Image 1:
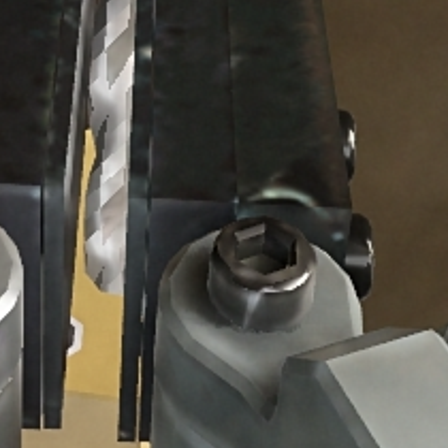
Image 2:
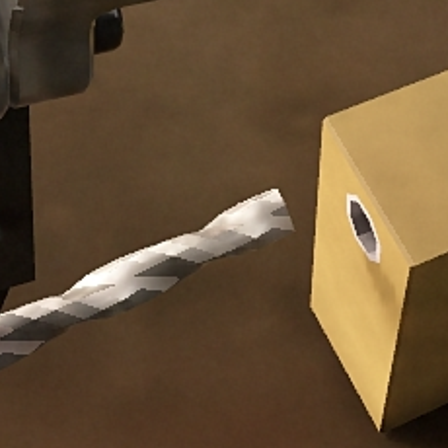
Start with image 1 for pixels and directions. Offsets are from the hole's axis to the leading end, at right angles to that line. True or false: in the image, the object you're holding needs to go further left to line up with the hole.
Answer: True
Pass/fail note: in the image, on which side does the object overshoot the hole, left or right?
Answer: Right
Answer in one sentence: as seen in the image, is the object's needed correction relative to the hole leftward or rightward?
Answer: Its needed correction is leftward.
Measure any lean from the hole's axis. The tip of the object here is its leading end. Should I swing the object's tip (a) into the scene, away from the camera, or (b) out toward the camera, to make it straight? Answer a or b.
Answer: a
